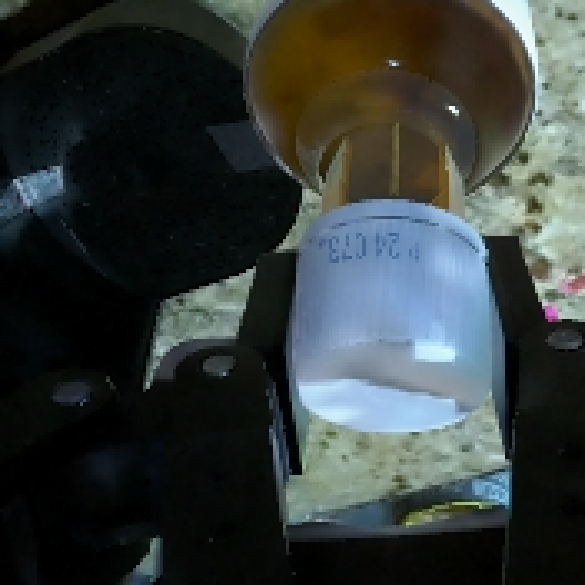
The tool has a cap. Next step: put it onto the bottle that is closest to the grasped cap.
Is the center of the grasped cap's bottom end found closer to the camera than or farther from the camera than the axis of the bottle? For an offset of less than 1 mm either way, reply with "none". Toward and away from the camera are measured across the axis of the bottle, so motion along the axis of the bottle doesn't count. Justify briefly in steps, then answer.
Leading end at [392, 258], bottle at [391, 252]
Gap along the axis ≈ 7.2 mm
Pushed straight on, it lands at [393, 231]
Its miss has a component of 21.9 px closer to the camera
Scale that way ≈ 4.65 px/mm
Offset = 21.9 / 4.65 = 4.7 mm
Answer: closer

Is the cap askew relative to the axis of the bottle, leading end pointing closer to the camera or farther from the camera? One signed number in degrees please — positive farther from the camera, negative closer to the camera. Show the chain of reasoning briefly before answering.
Leading end at [392, 258]
20 mm back along its center line: [389, 367]
If it were straight, that would be at [388, 345]
The difference has a component of 25.2 px farther from the camera
At about 4.77 px/mm, that's 25.2 / 4.77 = 5.3 mm
Its rear end leans asin(5.3 / 20) = 15° that way, so its leading end points closer to the camera
Answer: -15

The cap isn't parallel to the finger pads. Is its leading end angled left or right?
right

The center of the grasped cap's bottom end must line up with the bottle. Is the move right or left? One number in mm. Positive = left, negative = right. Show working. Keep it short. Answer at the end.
Leading end at [392, 258], bottle at [391, 252]
Gap along the axis ≈ 7.2 mm
Pushed straight on, it lands at [393, 231]
Its miss has a component of 0.9 px right
Scale that way ≈ 5.94 px/mm
Offset = 0.9 / 5.94 = 0.2 mm
Answer: 0.2

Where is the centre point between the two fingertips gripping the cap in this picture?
[392, 294]

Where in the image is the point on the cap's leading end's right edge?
[487, 261]
